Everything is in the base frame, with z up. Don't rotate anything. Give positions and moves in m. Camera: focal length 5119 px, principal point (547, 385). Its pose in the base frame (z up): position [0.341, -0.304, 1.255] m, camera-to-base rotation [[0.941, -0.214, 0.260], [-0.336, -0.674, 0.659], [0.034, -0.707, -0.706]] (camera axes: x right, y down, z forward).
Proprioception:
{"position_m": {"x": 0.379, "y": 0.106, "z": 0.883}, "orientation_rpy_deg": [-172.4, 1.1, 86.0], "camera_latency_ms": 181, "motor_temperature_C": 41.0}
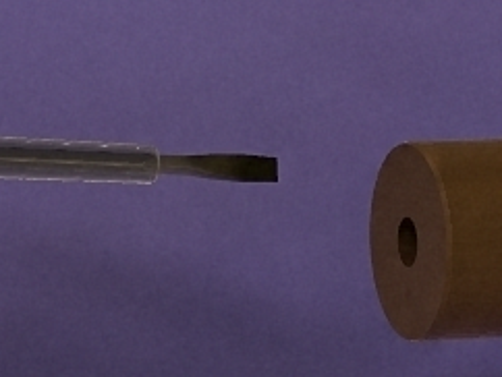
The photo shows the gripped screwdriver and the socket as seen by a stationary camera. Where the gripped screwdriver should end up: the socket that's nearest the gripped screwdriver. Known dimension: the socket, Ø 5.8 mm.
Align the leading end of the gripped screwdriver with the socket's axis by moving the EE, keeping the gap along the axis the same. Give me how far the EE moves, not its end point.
{"x": -0.001, "y": -0.006, "z": -0.006}
